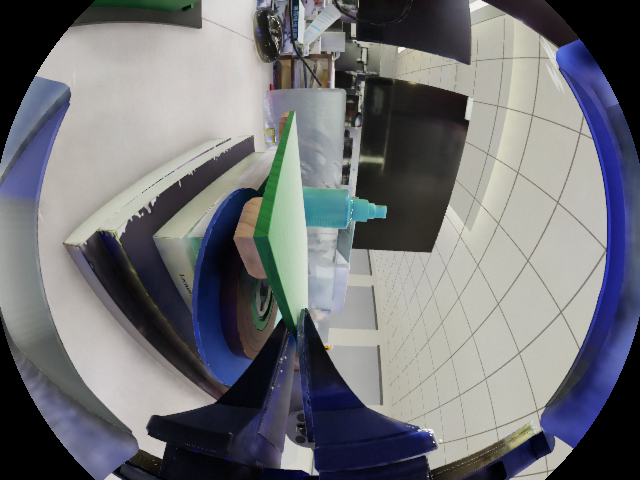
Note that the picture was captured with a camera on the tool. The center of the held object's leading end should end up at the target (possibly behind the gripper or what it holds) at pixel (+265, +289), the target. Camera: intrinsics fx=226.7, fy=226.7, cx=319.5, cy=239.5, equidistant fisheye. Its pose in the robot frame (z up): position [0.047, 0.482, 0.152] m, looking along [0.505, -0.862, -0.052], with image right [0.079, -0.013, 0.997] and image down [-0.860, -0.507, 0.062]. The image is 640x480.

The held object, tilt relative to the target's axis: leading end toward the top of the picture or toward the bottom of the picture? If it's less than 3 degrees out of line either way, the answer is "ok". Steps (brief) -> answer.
Leading end at (284, 239)
10 mm back along its center line: (300, 238)
If it were straight, that would be at (300, 240)
The difference has a component of 1.9 px toward the top of the picture
At about 1.56 px/mm, that's 1.9 / 1.56 = 1.2 mm
Its tail end leans asin(1.2 / 10) = 7° that way, so its leading end points toward the bottom of the picture
Answer: down
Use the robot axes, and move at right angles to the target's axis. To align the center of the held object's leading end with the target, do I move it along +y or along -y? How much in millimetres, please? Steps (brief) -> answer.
Move toward the bottom of the picture ≈ 33.9 mm, along [-0.92, -0.39, 0.00]
Move to the far side ≈ 3.5 mm, along [0.39, -0.92, 0.00]
y: 33.9 × -0.39 + 3.5 × -0.92 = -16.4 mm
Answer: 16.4 mm -y
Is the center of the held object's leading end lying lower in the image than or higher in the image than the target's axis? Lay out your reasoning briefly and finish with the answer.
Leading end at (284, 239), target at (265, 289)
Gap along the axis ≈ 11.1 mm
Pushed straight on, it lands at (268, 238)
Its miss has a component of 51.9 px toward the top of the picture
Scale that way ≈ 1.53 px/mm
Offset = 51.9 / 1.53 = 33.9 mm
Answer: higher
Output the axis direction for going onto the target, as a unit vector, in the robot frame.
[0.00, 0.00, -1.00]
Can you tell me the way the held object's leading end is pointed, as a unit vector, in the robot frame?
[-0.13, -0.01, -0.99]
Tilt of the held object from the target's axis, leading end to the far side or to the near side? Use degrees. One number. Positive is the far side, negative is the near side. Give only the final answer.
-2
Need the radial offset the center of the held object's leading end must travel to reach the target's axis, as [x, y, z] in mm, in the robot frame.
[-29.8, -16.5, 0.0]
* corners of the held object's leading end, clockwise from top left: (281, 113), (297, 239), (295, 365), (231, 238)
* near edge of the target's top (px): (237, 298)
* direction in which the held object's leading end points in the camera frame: [-1.00, 0.06, -0.01]
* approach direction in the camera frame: [-1.00, -0.06, 0.05]
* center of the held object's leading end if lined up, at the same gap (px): (281, 291)
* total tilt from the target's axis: 8 degrees
